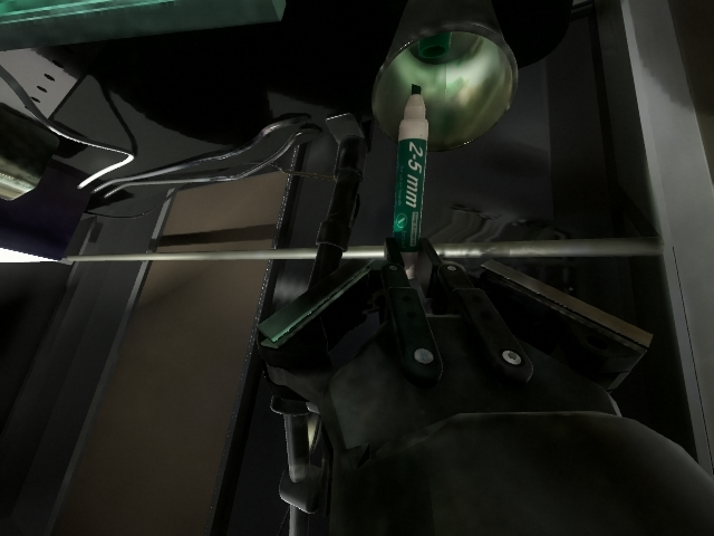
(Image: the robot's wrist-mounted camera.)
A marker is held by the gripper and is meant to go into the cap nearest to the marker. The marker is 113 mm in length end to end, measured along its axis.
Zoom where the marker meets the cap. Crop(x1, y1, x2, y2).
crop(330, 0, 470, 140)
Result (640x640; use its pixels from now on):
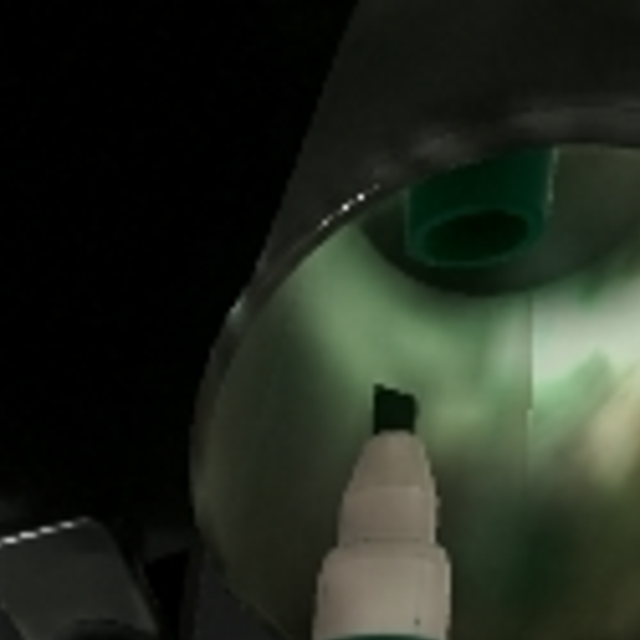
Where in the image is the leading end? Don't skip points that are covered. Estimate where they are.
(392, 385)
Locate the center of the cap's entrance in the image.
(474, 237)
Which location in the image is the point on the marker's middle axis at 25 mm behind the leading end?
(377, 604)
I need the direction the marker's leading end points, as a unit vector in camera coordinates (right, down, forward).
[0.03, -0.98, -0.21]
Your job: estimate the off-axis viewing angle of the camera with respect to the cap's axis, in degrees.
69°
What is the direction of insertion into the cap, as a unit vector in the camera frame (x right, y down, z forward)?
[-0.01, -0.95, -0.31]
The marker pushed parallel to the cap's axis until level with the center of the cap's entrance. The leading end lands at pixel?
(399, 246)
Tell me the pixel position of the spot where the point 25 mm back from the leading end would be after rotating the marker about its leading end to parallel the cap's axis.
(380, 609)
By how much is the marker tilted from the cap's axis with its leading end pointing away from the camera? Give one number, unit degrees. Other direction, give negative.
6
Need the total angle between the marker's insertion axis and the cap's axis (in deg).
6°
